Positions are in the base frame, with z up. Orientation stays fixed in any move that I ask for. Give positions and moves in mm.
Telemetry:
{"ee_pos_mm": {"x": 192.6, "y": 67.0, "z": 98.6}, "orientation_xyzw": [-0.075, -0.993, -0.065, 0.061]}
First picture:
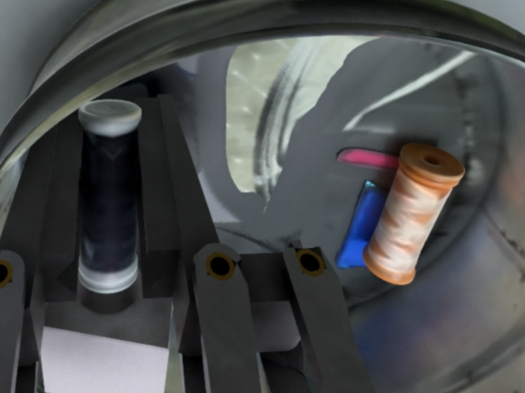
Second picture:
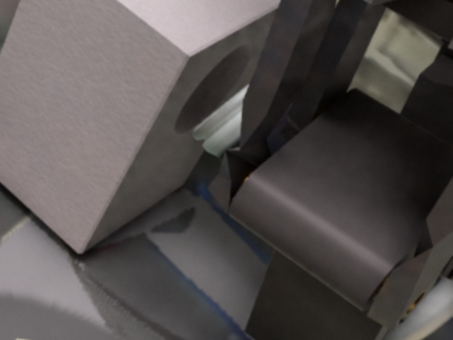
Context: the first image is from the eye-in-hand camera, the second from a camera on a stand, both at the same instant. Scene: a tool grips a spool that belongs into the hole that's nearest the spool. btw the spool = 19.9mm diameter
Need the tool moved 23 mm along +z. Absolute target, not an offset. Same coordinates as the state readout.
{"x": 192.6, "y": 67.0, "z": 121.6}
